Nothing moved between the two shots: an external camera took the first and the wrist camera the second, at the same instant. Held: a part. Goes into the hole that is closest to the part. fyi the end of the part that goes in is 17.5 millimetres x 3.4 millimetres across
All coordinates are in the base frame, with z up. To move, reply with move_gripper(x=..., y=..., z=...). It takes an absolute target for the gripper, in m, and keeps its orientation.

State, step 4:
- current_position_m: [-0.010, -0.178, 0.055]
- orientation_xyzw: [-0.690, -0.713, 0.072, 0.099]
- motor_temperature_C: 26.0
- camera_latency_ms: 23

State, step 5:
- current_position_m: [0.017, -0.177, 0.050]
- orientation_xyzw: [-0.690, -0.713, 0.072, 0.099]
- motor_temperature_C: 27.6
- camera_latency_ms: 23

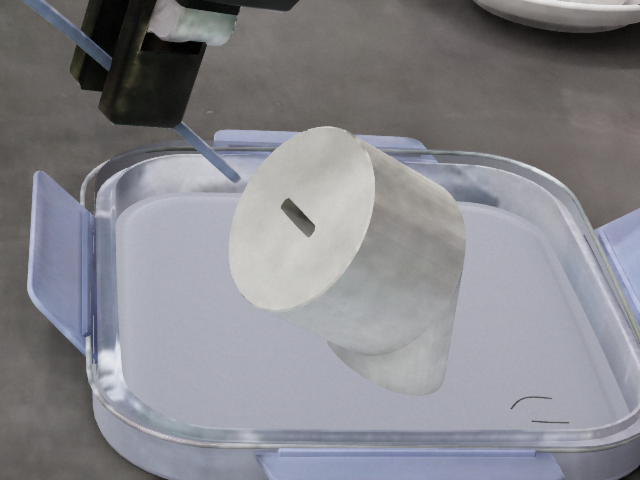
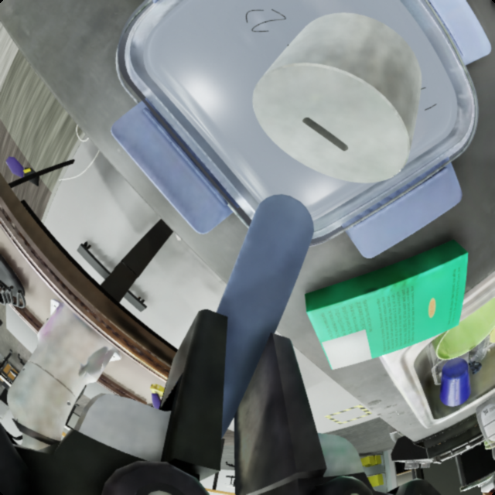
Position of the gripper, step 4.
[-0.010, -0.178, 0.055]

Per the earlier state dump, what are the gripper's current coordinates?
[0.017, -0.177, 0.050]

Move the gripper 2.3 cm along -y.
move_gripper(x=0.017, y=-0.200, z=0.050)
